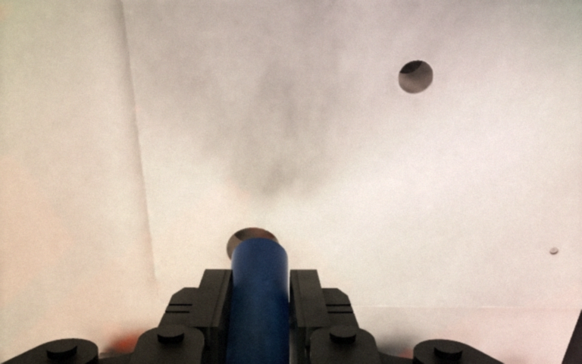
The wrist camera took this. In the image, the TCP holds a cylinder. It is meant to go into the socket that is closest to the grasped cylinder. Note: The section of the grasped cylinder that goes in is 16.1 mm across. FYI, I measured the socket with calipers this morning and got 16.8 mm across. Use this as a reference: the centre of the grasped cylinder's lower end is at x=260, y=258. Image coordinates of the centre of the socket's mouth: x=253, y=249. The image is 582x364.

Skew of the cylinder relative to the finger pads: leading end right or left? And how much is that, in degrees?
1 degree right

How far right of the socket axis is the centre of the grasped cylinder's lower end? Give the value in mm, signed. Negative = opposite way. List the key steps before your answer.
Leading end at x=260, y=258, socket at x=253, y=249
Gap along the axis ≈ 17.2 mm
Pushed straight in, it lands at x=261, y=222
Its miss has a component of 6.7 px right
Scale that way ≈ 3.22 px/mm
Offset = 6.7 / 3.22 = 2.1 mm
Final answer: +2.1

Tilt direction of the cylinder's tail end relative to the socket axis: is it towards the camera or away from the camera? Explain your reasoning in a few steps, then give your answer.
Leading end at x=260, y=258
30 mm back along its center line: x=256, y=342
If it were straight, that would be at x=256, y=337
The difference has a component of 5.1 px away from the camera
At about 2.95 px/mm, that's 5.1 / 2.95 = 1.7 mm
Its tail end leans asin(1.7 / 30) = 3° that way, so its leading end points towards the camera
Final answer: away

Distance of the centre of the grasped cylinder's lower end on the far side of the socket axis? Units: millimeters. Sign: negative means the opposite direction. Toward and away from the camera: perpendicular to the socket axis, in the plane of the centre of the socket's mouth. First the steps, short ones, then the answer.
Leading end at x=260, y=258, socket at x=253, y=249
Gap along the axis ≈ 17.2 mm
Pushed straight in, it lands at x=261, y=222
Its miss has a component of 27.6 px towards the camera
Scale that way ≈ 2.58 px/mm
Offset = 27.6 / 2.58 = 10.7 mm
Final answer: -10.7
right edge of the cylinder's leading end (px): x=288, y=259
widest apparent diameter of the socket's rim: 53 px
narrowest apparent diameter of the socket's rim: 42 px
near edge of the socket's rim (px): x=254, y=227
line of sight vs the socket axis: 38 degrees
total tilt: 3 degrees
